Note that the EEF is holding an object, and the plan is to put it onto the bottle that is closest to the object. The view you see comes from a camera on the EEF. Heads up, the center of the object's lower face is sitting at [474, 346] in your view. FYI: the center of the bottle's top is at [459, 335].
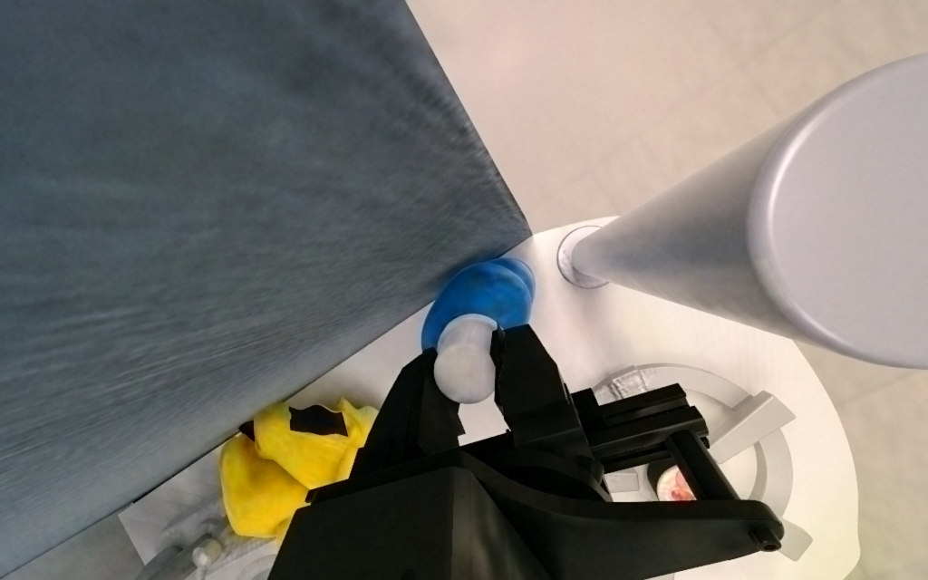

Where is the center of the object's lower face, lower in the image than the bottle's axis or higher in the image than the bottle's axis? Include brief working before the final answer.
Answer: Leading end at [474, 346], bottle at [459, 335]
Gap along the axis ≈ 3.4 mm
Pushed straight on, it lands at [475, 344]
Its miss has a component of 8.5 px down in the image
Scale that way ≈ 2.61 px/mm
Offset = 8.5 / 2.61 = 3.3 mm
Final answer: Lower
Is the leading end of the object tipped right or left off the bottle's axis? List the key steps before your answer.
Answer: Leading end at [474, 346]
20 mm back along its center line: [467, 369]
If it were straight, that would be at [462, 362]
The difference has a component of 5.0 px right
At about 3.17 px/mm, that's 5.0 / 3.17 = 1.6 mm
Its back end leans asin(1.6 / 20) = 5° that way, so its leading end points left
Final answer: Left
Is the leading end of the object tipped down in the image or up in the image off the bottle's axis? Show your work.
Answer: Leading end at [474, 346]
20 mm back along its center line: [467, 369]
If it were straight, that would be at [462, 362]
The difference has a component of 7.7 px down in the image
At about 3.18 px/mm, that's 7.7 / 3.18 = 2.4 mm
Its back end leans asin(2.4 / 20) = 7° that way, so its leading end points up in the image
Final answer: Up
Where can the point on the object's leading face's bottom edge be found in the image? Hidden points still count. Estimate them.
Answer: [474, 379]
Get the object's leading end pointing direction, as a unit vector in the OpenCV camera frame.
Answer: [0.14, -0.19, 0.97]
